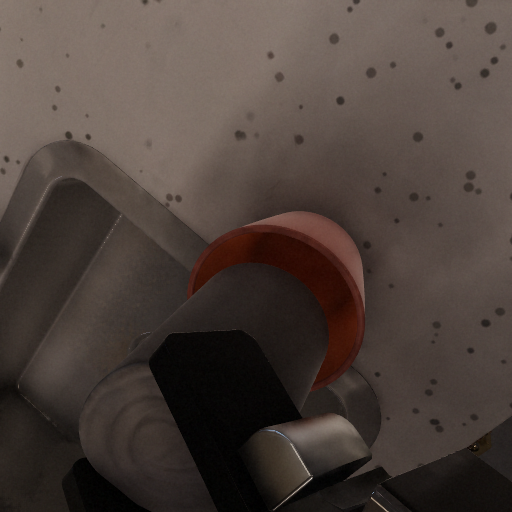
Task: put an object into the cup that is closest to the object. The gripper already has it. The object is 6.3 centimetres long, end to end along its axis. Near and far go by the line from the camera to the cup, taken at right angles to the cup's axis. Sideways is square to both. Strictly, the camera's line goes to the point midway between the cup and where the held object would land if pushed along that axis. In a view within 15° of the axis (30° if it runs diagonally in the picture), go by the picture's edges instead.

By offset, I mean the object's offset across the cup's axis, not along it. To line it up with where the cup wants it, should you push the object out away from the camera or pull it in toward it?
Pull in

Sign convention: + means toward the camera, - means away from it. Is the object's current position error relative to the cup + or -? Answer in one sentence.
The error is -.
